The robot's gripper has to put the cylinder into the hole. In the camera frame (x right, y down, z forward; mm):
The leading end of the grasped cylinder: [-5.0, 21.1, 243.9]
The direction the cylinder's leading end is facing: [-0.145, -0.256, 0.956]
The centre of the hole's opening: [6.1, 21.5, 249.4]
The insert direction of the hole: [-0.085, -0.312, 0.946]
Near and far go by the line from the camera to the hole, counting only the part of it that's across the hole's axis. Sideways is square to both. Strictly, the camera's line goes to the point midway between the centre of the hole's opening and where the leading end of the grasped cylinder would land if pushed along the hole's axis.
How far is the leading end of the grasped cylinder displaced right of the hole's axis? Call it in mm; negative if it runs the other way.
-10.9
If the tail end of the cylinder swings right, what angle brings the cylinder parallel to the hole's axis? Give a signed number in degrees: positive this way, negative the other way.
-4
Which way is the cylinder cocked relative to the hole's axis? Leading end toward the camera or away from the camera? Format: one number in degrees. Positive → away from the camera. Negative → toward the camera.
2
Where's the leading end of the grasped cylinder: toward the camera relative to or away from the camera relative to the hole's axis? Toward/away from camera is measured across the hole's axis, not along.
Toward
